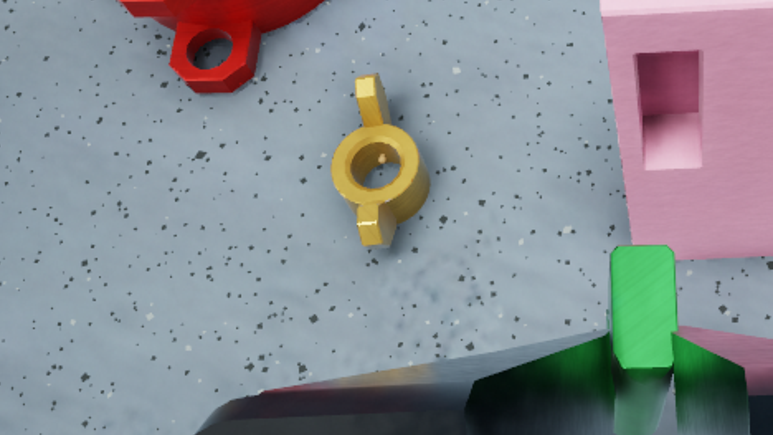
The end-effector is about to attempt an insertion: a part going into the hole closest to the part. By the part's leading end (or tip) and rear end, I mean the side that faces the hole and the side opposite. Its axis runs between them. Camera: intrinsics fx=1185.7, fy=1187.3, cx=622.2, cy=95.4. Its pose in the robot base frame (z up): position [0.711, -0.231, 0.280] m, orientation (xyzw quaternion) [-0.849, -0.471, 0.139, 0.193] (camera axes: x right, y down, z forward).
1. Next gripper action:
Turn the part 5° anticlockwise, as seen from its rear end. Shift the part 7.5 mm to the right and 2.8 mm away from the viewer. Then push it straight in.

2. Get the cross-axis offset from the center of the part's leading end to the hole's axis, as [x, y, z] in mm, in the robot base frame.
[3.7, 6.5, -2.9]

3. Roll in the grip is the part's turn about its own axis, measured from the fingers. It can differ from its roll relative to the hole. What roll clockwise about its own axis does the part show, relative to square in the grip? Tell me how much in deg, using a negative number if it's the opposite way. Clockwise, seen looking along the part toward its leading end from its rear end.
+6

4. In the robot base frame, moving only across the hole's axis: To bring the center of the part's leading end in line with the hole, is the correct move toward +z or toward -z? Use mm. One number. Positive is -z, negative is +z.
+2.9

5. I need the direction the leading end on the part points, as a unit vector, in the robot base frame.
[-0.87, 0.50, 0.01]

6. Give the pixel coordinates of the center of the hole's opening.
(670, 116)

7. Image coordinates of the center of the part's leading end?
(636, 291)

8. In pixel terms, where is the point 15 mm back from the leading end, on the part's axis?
(639, 378)

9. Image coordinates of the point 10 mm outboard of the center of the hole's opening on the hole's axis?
(673, 164)

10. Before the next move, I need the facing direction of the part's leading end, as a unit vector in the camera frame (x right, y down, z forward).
[-0.03, -0.89, 0.46]

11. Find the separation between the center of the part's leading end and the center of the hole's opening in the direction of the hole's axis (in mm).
34.6 mm

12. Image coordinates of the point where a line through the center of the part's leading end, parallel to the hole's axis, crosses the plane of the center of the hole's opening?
(630, 110)
